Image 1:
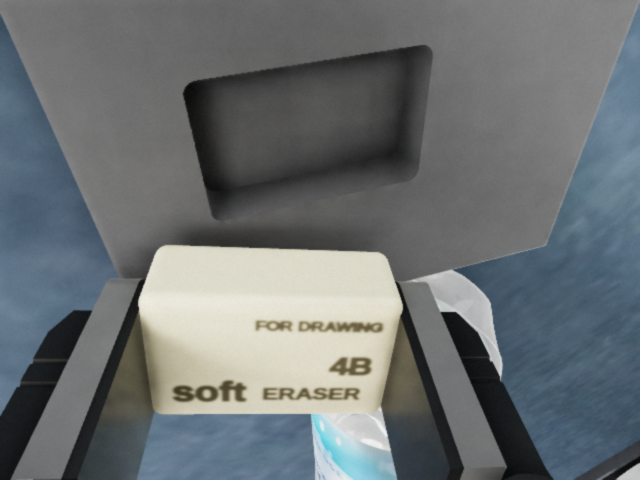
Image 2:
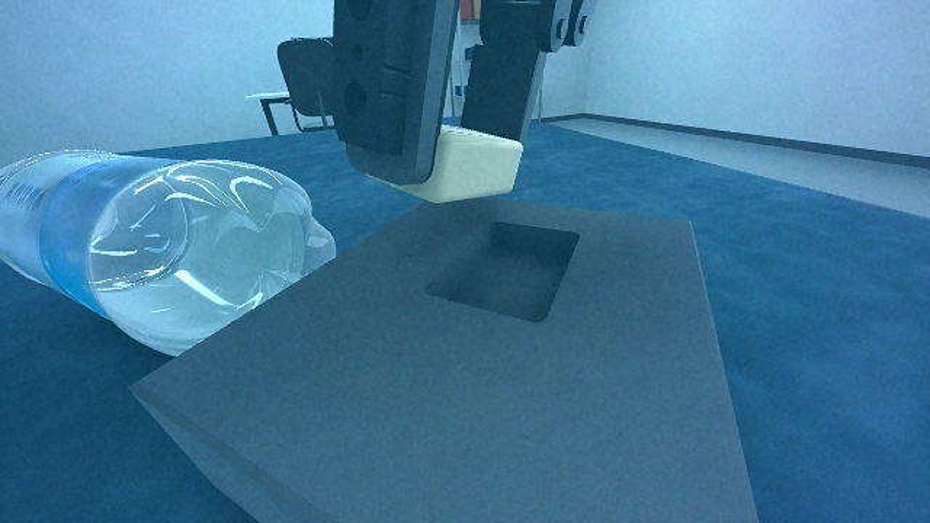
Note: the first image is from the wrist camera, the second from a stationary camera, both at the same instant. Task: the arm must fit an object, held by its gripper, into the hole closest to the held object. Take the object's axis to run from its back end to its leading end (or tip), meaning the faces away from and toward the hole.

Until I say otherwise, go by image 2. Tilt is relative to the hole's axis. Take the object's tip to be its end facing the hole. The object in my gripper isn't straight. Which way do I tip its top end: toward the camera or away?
Toward the camera.
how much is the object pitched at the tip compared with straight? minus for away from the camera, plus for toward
+6.4°
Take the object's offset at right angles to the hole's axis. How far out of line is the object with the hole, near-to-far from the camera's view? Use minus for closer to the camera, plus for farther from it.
+23 mm
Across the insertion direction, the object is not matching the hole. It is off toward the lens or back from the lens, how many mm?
Back from the lens, 23 mm.
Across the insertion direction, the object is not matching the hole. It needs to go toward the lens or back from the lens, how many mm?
Toward the lens, 23 mm.
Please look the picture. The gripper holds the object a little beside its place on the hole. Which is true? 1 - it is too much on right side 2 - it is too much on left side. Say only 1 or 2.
2
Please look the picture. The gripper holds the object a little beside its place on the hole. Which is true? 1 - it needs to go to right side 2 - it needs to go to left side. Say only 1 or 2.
1
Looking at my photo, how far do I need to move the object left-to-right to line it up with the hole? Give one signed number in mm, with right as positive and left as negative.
+17 mm
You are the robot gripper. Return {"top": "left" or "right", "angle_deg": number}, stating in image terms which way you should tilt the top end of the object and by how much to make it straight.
{"top": "left", "angle_deg": 14.8}
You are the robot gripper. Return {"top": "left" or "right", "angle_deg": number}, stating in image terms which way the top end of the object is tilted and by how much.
{"top": "right", "angle_deg": 14.8}
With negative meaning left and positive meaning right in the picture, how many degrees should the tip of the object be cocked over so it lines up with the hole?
14.8°
